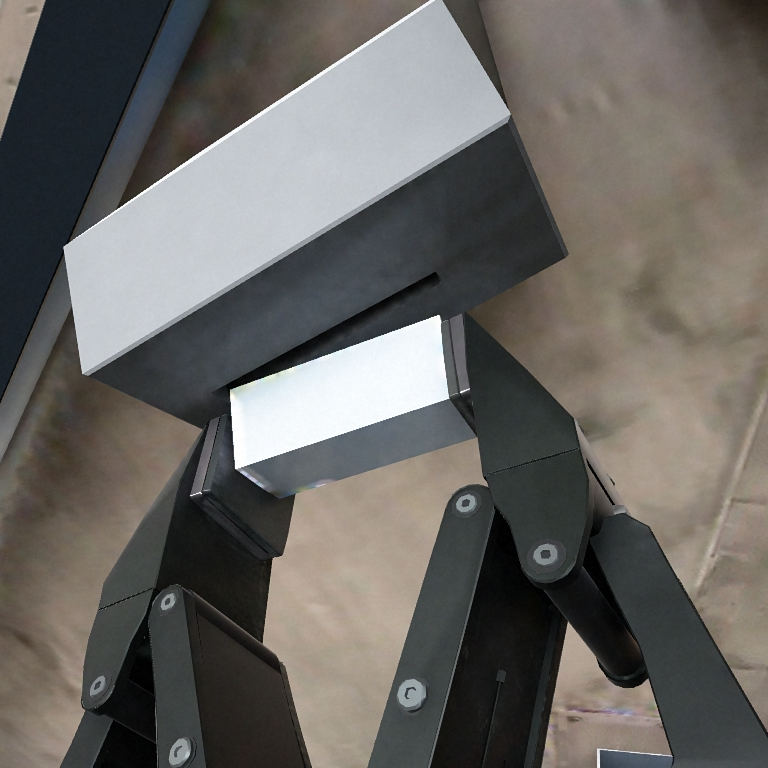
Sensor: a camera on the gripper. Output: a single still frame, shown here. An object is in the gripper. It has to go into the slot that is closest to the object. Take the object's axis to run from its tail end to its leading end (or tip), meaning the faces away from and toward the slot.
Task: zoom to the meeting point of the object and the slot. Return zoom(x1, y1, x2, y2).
zoom(110, 140, 520, 550)
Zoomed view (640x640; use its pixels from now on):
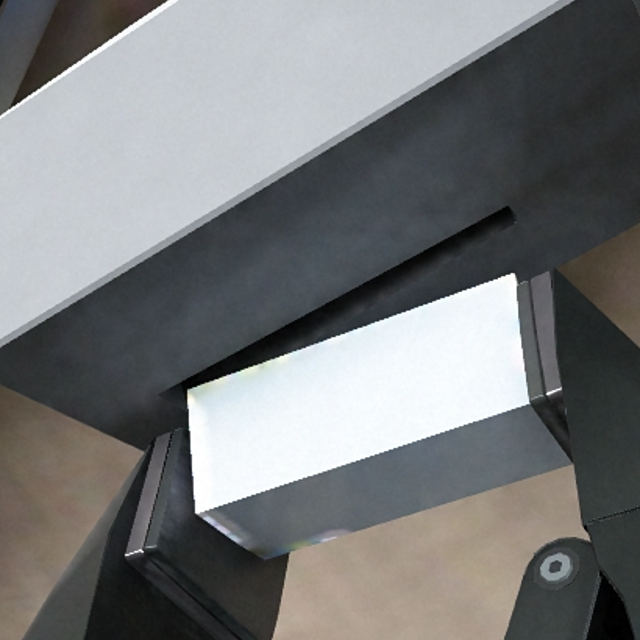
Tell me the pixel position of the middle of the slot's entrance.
[333, 309]
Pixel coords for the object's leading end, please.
[344, 334]
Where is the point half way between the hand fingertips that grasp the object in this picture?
[391, 409]
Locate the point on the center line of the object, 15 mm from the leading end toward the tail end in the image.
[354, 437]
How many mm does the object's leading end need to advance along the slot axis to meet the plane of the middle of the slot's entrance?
5.1 mm
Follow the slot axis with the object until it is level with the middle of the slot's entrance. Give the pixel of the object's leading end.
[333, 303]
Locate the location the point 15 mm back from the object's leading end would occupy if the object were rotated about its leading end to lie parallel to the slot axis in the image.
[378, 433]
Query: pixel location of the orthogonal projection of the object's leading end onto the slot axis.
[344, 340]
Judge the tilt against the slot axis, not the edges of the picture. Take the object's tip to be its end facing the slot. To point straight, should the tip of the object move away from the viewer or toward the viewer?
toward
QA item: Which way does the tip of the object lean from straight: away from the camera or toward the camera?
The tip leans 2° away from the camera.
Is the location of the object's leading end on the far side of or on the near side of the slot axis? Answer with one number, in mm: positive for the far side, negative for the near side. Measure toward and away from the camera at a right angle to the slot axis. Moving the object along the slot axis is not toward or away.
-1.5
